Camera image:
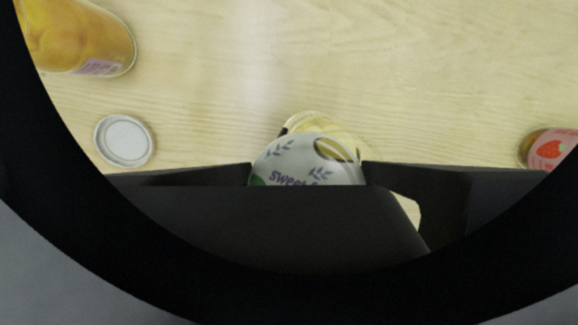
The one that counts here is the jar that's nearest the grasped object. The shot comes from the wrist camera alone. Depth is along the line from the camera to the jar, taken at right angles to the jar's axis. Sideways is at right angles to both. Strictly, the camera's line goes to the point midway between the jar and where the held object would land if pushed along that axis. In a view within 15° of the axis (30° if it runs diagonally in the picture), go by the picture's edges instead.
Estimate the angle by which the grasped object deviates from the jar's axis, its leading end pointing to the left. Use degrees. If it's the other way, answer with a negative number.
-8
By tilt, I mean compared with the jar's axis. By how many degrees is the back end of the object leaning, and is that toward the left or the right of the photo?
8°, toward the left.
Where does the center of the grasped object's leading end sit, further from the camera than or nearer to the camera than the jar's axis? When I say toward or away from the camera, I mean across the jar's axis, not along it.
nearer
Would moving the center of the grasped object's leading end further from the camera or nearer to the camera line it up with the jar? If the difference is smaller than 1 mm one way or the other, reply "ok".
further
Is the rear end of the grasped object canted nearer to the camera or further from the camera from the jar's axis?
nearer
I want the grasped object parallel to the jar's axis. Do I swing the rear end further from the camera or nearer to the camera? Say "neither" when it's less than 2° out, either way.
further
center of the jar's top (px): (341, 180)
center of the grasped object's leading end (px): (305, 187)
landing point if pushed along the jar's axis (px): (303, 181)
